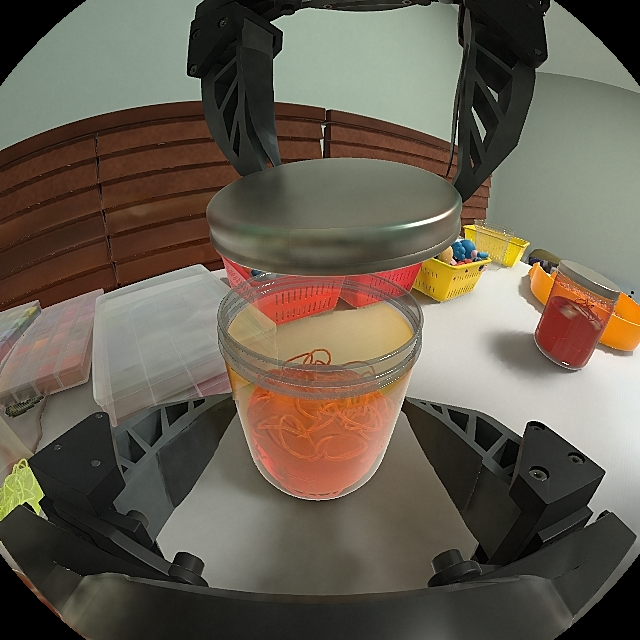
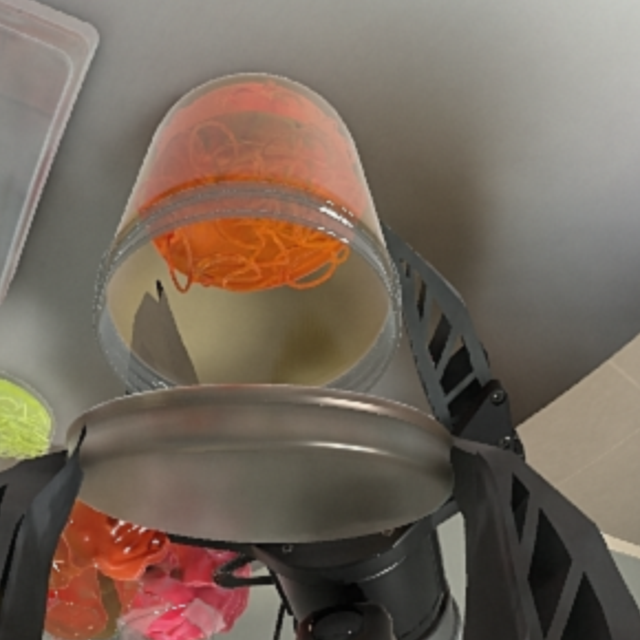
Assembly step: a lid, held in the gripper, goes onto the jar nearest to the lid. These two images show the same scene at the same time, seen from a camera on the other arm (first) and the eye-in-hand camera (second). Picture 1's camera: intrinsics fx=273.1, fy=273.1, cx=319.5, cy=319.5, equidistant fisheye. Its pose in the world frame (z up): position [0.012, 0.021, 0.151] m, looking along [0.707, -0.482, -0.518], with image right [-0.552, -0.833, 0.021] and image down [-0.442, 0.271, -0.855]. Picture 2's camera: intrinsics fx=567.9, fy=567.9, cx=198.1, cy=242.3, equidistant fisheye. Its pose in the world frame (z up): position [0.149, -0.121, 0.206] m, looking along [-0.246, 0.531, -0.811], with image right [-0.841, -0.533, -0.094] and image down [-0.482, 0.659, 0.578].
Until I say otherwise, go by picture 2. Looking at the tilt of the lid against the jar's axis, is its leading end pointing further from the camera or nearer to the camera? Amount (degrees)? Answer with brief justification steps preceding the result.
Leading end at (259, 466)
10 mm back along its center line: (257, 510)
If it were straight, that would be at (257, 506)
The difference has a component of 5.4 px further from the camera
At about 2.19 px/mm, that's 5.4 / 2.19 = 2.5 mm
Its tail end leans asin(2.5 / 10) = 14° that way, so its leading end points nearer to the camera
Answer: nearer, 14°
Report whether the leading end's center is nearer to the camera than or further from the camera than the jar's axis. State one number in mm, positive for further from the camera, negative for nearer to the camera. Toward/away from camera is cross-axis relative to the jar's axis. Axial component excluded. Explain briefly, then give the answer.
Picture 2: leading end at (259, 466), jar at (246, 344)
Picture 1: leading end at (334, 207), jar at (321, 299)
Let g be the gap along the axis, d the offset away from picture 2's camera, and s the offset to the right in picture 2
s ≈ 4.2 mm
In picture 2 it looks 26.6 mm out along the axis: 0.71 g + 0.7 d - 0.01 s = 26.6
In picture 1 it looks 31.5 mm out along the axis: 0.89 g - 0.42 d - 0.16 s = 31.5
Solving: g = 36.6 mm, d = 0.9 mm
Answer: +0.9
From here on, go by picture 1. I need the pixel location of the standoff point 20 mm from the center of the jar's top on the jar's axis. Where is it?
(322, 250)
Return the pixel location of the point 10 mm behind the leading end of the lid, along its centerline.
(332, 179)
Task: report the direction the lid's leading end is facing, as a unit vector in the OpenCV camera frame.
[0.07, 0.71, 0.70]
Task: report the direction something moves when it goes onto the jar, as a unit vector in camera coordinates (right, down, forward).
[-0.02, 0.86, 0.52]
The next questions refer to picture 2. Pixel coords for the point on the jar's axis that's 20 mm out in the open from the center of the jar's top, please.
(243, 405)
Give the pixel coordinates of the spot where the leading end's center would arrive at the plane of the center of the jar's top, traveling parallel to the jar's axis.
(262, 347)
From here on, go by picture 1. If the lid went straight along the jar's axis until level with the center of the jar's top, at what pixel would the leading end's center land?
(330, 302)
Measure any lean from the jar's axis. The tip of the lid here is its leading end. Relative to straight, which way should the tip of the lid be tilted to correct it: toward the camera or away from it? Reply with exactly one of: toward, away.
toward
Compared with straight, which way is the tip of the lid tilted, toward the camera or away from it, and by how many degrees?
Away from the camera, 13°
